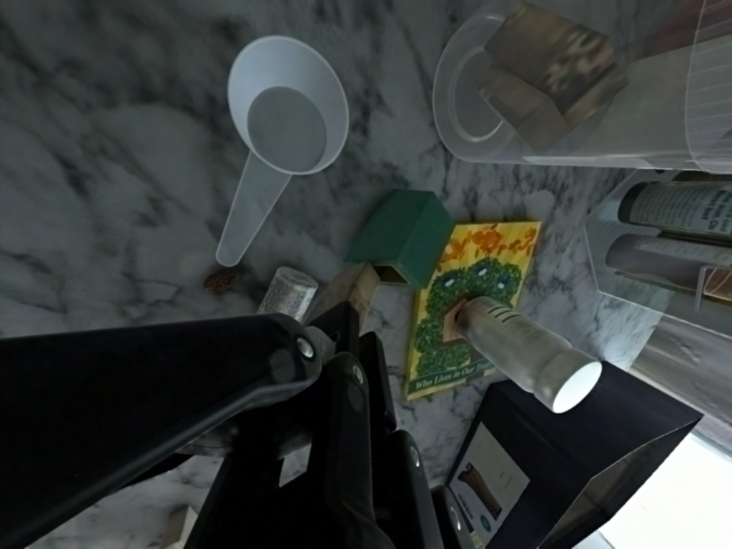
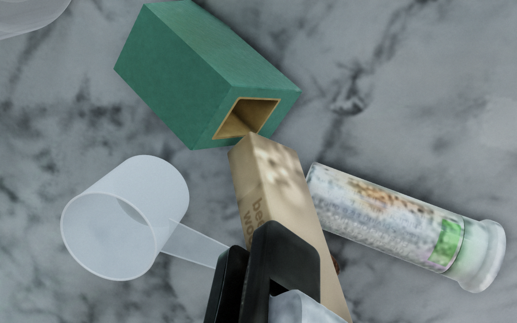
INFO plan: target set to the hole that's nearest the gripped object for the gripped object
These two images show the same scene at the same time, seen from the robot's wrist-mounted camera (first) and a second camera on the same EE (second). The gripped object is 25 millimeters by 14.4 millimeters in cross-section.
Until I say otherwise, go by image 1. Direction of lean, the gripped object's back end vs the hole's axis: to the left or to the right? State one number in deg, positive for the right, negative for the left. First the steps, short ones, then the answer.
Leading end at x=357, y=276
10 mm back along its center line: x=352, y=286
If it were straight, that would be at x=349, y=290
The difference has a component of 1.1 px to the right
At about 1.75 px/mm, that's 1.1 / 1.75 = 0.6 mm
Its back end leans asin(0.6 / 10) = 3° that way, so its leading end points to the left
=> 3
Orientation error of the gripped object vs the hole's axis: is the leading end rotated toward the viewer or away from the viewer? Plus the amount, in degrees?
32° away
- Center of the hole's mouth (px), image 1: x=383, y=274
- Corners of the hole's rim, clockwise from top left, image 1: x=361, y=266, x=391, y=265, x=409, y=283, x=378, y=281
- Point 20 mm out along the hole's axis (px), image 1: x=368, y=303
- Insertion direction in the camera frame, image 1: [0.47, -0.82, 0.33]
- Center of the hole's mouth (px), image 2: x=248, y=118
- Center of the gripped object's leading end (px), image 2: x=262, y=151
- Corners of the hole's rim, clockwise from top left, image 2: x=239, y=98, x=278, y=100, x=255, y=133, x=214, y=137
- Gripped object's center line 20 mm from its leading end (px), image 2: x=273, y=193
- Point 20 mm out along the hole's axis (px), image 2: x=285, y=153
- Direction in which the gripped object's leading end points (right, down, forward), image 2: [-0.20, -0.78, 0.59]
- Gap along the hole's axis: 8.6 mm
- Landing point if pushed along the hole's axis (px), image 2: x=247, y=136
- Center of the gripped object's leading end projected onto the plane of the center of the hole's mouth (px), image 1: x=364, y=264
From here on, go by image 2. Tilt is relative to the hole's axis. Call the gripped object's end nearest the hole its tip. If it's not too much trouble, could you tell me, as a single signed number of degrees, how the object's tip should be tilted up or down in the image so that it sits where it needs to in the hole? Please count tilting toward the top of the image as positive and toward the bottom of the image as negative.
-24°
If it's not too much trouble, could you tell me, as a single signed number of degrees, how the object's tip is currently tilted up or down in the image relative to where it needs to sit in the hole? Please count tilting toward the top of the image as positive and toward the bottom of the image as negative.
+24°
